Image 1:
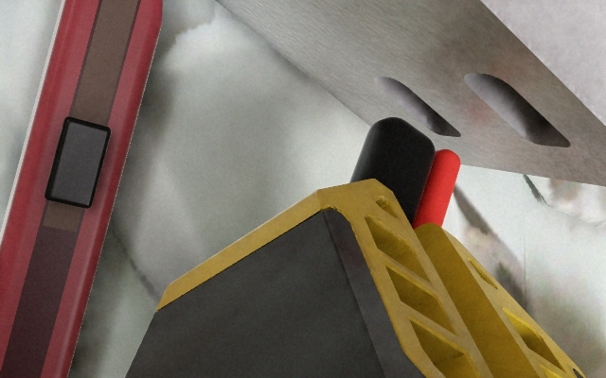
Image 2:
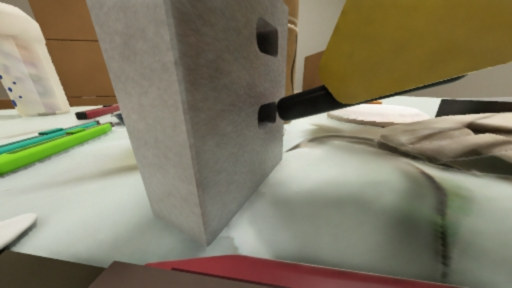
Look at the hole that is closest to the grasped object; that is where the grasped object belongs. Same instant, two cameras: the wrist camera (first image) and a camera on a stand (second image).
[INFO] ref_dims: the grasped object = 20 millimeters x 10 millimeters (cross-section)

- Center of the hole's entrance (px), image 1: (416, 107)
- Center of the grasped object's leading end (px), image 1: (418, 137)
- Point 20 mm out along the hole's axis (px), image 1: (365, 188)
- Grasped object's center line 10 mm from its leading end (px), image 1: (404, 180)
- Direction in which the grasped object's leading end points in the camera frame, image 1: [0.34, -0.87, 0.36]
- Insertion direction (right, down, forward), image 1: [0.54, -0.84, 0.13]
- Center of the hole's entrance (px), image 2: (268, 115)
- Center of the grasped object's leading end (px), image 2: (281, 109)
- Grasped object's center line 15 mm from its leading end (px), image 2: (316, 100)
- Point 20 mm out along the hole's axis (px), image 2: (313, 118)
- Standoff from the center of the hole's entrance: 5.4 mm
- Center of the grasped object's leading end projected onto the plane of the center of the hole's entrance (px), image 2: (270, 109)
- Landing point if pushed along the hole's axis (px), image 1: (432, 115)

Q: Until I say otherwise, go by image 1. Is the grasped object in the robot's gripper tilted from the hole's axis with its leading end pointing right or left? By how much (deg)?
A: 11.7° left

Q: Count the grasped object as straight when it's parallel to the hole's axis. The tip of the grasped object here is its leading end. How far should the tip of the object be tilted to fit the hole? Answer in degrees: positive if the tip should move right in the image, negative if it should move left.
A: +11.7°

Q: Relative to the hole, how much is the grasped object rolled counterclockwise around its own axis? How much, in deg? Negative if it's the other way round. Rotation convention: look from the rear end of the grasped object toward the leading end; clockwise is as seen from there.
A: 0.3

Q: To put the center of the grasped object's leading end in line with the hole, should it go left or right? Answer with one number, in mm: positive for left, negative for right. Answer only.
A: 3.6

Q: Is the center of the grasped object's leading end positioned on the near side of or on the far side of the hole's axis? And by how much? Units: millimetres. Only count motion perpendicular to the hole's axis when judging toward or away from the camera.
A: 0.9 mm to the near side

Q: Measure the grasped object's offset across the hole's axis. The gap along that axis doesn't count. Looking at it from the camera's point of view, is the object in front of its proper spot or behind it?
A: front

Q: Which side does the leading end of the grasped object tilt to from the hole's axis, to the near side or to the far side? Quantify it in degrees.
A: 13.5° to the far side

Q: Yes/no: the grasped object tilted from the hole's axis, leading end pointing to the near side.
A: No

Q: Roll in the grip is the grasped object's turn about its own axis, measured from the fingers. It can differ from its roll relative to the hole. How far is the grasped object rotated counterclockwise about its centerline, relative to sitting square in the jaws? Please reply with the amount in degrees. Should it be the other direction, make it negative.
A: 5.5

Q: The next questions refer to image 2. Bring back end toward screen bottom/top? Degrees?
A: Toward screen bottom, 17.8°

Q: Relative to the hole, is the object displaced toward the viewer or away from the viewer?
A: Away from the viewer

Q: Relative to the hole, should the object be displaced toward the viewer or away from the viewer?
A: Toward the viewer
